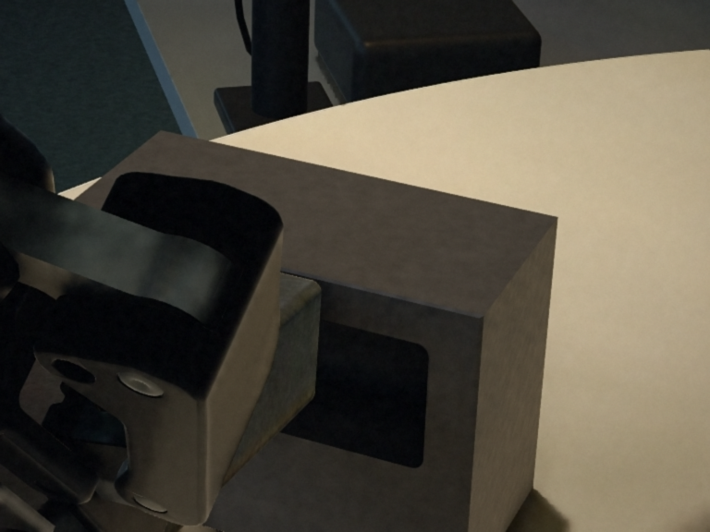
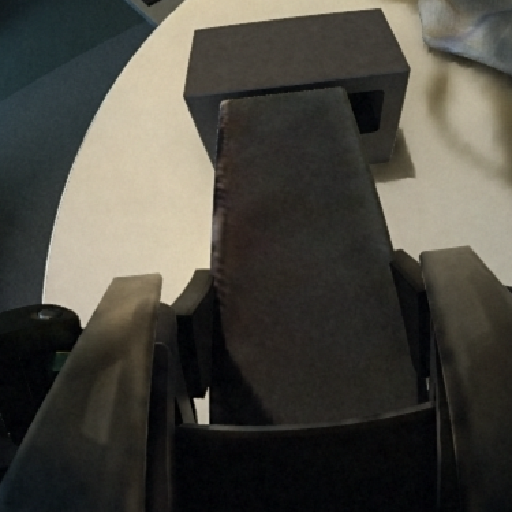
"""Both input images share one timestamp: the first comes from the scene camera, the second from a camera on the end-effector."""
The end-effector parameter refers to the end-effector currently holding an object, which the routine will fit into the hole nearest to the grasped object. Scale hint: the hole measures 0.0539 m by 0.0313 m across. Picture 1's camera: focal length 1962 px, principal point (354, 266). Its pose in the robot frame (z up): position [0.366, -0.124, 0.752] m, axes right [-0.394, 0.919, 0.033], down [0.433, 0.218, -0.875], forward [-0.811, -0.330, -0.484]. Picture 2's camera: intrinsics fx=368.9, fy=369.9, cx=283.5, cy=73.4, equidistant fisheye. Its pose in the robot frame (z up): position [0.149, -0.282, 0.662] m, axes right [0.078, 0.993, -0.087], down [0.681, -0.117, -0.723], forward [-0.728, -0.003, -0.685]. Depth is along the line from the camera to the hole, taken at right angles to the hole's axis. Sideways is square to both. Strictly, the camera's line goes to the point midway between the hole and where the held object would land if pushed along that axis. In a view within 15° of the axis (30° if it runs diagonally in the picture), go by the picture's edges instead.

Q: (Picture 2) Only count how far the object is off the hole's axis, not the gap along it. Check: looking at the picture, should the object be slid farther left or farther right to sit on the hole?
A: Farther right

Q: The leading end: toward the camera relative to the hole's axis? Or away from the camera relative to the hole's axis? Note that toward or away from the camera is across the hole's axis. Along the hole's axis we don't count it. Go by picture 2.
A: toward

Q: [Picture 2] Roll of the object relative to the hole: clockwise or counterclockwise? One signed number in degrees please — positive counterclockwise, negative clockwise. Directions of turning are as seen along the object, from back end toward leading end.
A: 0

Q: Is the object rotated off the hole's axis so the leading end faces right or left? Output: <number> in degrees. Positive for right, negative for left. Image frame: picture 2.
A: -1

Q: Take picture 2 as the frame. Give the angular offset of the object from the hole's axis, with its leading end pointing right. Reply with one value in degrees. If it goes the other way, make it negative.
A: -1

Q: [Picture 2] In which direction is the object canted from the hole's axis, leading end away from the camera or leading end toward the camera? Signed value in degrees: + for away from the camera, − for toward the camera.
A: 6
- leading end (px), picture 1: (212, 312)
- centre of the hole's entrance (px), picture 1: (308, 378)
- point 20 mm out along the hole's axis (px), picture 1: (268, 425)
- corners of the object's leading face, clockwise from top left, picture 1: (109, 228), (325, 278), (317, 398), (106, 344)
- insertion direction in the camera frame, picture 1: [0.39, -0.43, 0.81]
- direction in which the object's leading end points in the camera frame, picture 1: [0.38, -0.33, 0.86]
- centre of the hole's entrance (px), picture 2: (326, 118)
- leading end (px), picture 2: (285, 115)
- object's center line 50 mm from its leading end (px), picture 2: (297, 220)
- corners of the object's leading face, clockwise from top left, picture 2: (220, 98), (344, 82), (343, 130), (233, 144)
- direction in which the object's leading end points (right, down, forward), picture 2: [-0.07, -0.59, 0.80]
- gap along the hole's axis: 8.7 mm
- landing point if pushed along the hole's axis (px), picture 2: (283, 100)
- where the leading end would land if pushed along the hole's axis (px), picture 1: (231, 293)
